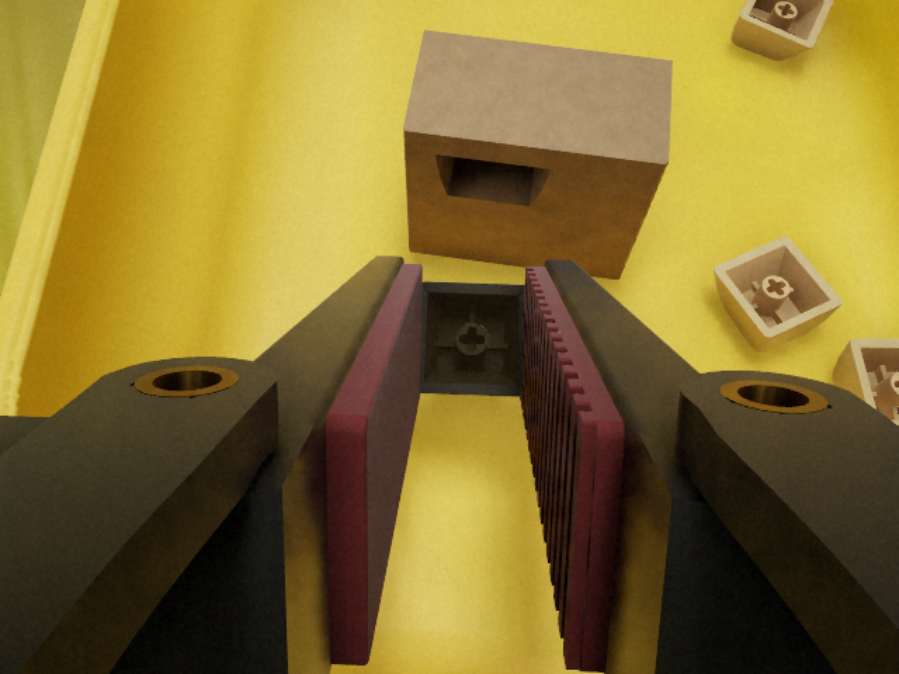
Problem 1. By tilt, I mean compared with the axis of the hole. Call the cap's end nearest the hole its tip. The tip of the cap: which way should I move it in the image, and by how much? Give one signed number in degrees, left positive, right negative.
-7°

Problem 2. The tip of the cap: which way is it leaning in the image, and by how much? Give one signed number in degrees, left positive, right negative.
7°

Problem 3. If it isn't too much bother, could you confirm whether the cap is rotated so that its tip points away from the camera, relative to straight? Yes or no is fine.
No

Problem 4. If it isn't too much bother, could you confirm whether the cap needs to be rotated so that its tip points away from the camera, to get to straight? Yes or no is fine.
Yes

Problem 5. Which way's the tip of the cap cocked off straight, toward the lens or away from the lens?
Toward
